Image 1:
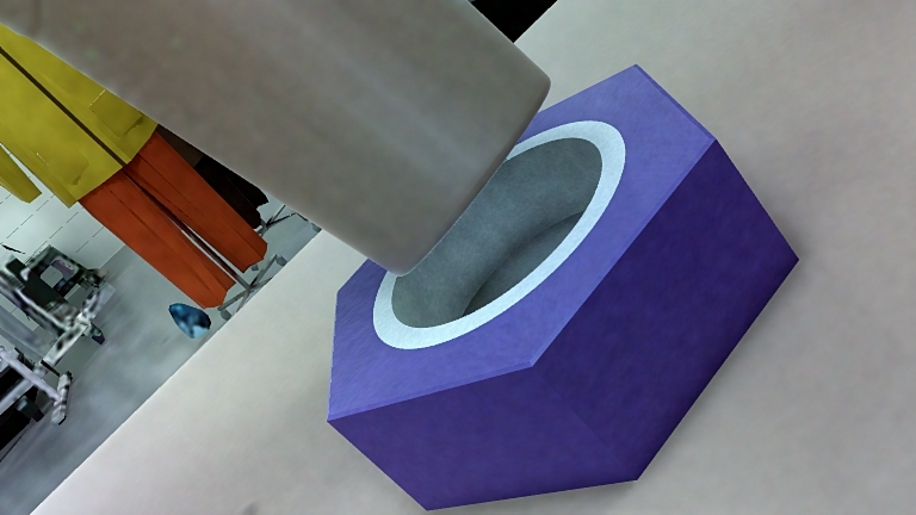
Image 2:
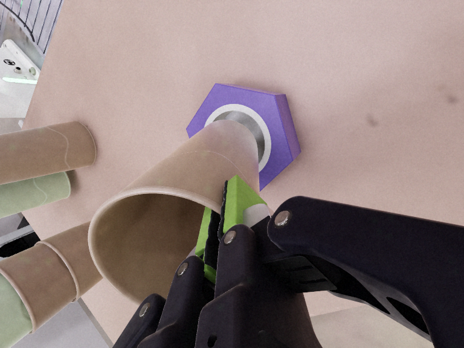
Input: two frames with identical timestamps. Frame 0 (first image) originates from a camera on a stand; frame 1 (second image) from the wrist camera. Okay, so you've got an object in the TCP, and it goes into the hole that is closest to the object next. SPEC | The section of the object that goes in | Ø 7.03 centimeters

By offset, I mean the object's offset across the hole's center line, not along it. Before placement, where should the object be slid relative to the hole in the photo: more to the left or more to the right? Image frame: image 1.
It should be slid more to the left.
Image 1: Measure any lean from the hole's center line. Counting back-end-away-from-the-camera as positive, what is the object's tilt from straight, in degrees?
16 degrees
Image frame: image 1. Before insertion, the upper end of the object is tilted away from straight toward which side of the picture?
Left
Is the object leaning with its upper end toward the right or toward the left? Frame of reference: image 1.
Its upper end is leaning toward the left.
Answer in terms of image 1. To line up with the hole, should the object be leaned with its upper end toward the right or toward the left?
Its upper end should be leaned toward the right.
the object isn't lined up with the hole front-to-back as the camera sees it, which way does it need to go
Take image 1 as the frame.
forward, toward the camera
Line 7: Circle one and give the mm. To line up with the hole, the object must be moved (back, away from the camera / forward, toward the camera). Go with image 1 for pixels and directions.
Forward, toward the camera, 3 mm
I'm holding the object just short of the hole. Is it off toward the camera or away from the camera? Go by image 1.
It's off away from the camera.
